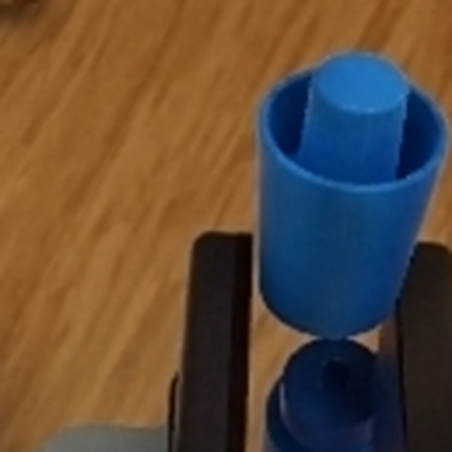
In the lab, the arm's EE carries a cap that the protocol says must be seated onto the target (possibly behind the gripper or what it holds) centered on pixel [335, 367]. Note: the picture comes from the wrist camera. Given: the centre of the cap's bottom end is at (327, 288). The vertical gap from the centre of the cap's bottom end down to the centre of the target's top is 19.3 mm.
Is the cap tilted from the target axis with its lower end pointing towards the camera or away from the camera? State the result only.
towards

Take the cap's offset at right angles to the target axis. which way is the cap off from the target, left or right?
left

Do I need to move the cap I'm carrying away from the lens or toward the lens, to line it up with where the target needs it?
I need to move it away from the lens.

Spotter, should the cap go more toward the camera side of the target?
No

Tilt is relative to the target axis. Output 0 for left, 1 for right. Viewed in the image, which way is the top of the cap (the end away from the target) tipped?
1

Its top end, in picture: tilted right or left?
right
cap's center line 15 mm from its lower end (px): (344, 181)
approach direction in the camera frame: [0.00, 0.52, 0.85]
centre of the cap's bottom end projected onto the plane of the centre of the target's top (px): (320, 378)
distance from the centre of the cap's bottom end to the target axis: 2 mm
